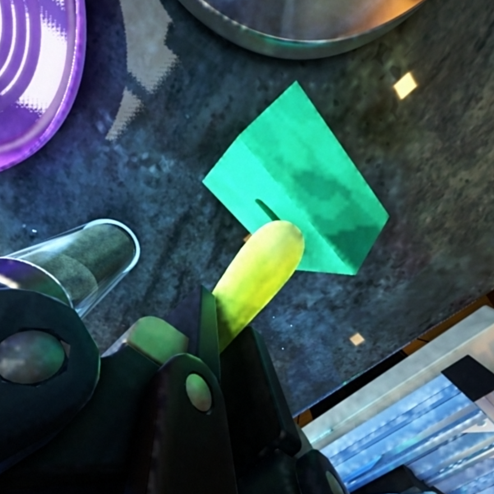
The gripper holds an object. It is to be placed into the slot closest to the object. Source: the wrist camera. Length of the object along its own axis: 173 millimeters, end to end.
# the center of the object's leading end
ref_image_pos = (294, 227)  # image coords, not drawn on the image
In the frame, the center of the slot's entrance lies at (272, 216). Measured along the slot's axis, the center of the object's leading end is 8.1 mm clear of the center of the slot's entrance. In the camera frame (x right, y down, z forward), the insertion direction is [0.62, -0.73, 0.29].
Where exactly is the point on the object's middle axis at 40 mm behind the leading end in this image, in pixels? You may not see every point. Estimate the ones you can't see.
(231, 313)
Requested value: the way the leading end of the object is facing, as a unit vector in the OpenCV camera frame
[0.61, -0.78, 0.15]
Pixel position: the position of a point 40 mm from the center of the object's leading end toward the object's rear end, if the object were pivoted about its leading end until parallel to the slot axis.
(230, 312)
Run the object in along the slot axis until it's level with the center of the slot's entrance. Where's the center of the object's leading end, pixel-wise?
(305, 212)
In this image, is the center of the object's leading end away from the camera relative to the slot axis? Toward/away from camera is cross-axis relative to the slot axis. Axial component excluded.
No
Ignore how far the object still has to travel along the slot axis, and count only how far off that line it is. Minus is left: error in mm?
10 mm
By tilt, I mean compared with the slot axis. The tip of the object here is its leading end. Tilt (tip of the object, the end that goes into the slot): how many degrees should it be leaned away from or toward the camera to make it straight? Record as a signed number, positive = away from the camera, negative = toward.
9°
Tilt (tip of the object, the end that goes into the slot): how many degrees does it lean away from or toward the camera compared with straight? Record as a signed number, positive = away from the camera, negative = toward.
-9°
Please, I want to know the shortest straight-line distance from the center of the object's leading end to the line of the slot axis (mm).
20 mm
